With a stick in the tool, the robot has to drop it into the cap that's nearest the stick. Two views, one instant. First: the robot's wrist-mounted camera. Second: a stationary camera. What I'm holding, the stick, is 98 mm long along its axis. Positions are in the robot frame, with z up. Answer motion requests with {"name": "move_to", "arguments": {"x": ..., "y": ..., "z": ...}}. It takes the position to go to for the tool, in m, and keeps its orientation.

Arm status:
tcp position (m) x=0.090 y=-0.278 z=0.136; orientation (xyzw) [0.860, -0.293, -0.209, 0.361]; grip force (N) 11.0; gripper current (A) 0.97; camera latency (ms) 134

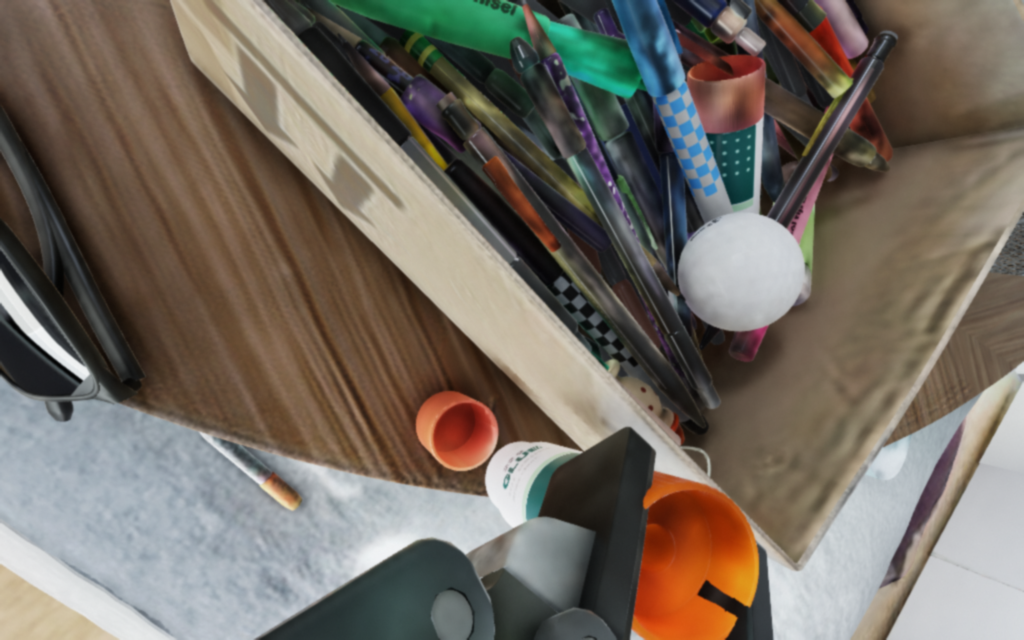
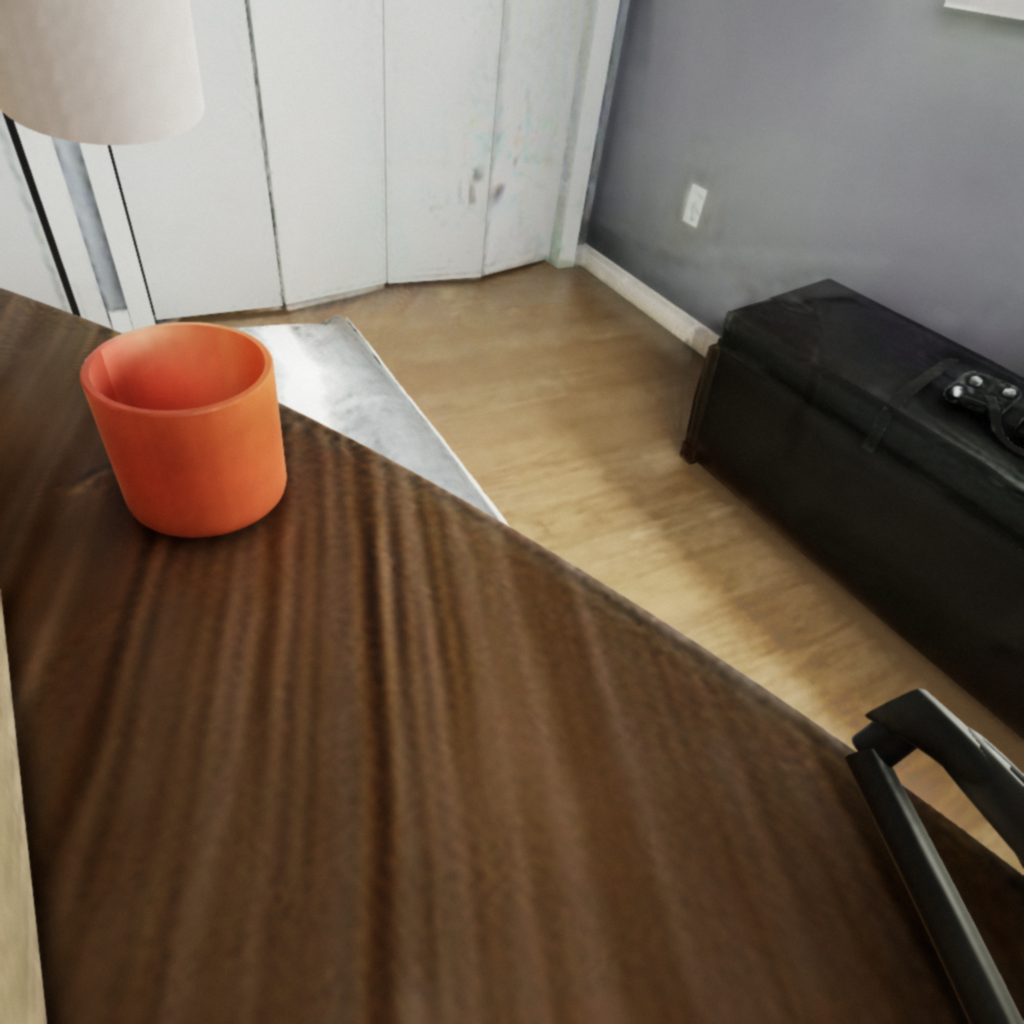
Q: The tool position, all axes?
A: x=0.090 y=-0.278 z=0.136
